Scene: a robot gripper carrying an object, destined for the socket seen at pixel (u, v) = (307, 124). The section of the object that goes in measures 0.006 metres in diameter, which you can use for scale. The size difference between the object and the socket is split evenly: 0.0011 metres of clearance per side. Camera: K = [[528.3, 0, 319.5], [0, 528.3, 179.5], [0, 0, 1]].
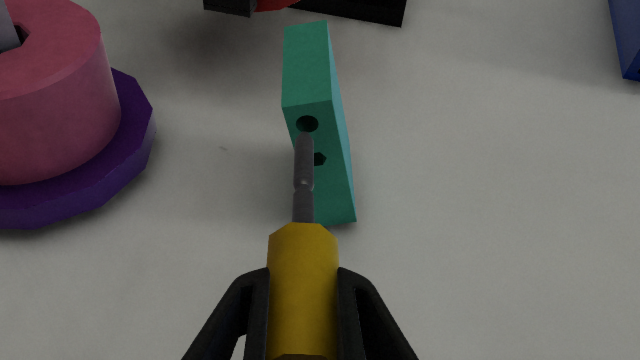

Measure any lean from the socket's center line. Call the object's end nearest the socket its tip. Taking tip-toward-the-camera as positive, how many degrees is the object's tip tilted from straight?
-7 degrees
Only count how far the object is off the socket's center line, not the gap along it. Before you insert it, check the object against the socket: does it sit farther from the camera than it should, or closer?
Closer
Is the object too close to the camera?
Yes.
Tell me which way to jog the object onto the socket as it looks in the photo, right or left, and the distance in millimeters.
Right, 1.0 millimeters
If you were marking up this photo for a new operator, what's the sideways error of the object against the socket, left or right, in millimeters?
Left, 1.0 mm
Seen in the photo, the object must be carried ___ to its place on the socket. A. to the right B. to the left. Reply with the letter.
A
